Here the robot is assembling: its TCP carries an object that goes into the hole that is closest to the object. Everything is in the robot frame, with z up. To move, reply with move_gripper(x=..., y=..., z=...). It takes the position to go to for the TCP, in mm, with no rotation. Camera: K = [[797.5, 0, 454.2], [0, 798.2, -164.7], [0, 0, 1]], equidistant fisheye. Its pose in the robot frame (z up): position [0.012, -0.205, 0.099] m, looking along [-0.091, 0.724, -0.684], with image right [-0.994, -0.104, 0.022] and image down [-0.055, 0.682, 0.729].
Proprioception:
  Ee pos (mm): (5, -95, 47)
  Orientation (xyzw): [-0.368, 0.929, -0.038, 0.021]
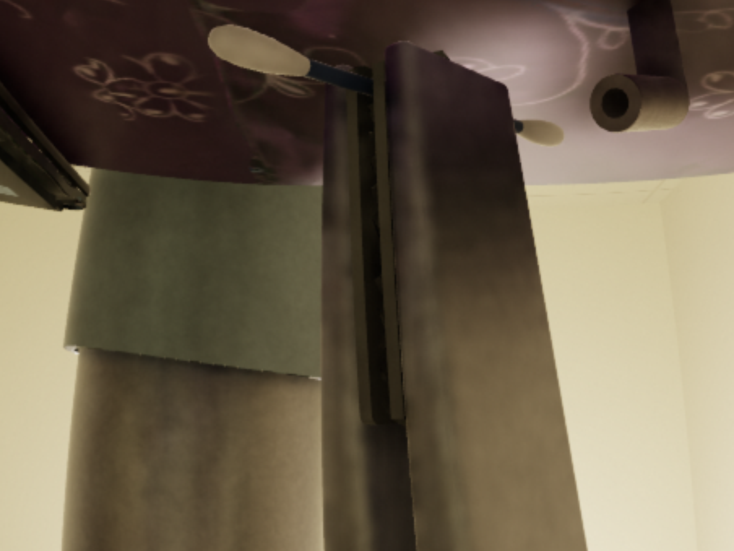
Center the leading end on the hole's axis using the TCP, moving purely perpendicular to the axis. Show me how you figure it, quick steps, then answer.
Now at (5, -95, 47)
Move by (-2, -5, -5)
x: 5 - 2 = 3
y: -95 - 5 = -100
z: 47 - 5 = 42
Answer: move_gripper(x=3, y=-100, z=42)
